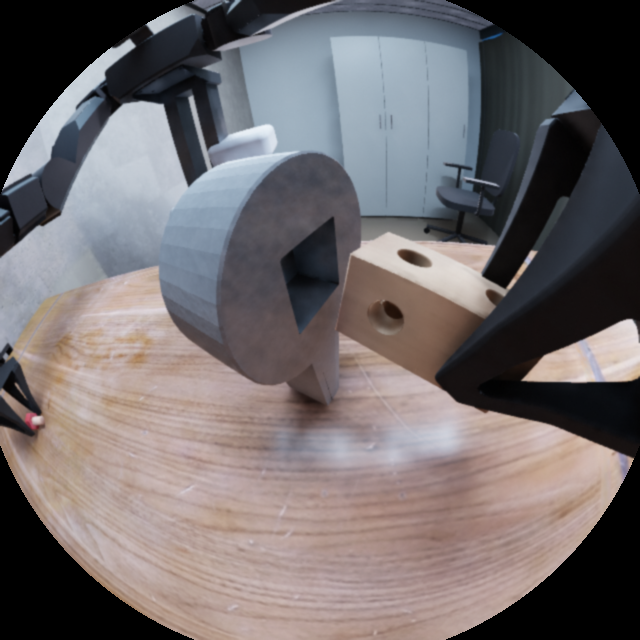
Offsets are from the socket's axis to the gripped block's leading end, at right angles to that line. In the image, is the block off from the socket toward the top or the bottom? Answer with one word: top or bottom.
top
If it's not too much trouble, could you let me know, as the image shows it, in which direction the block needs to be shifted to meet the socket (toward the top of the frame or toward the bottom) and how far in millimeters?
Toward the bottom of the frame, 2.8 mm
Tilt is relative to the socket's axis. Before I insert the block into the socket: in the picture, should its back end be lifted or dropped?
Lifted
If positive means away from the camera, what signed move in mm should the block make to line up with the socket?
-8.7 mm
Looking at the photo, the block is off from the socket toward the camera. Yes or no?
No
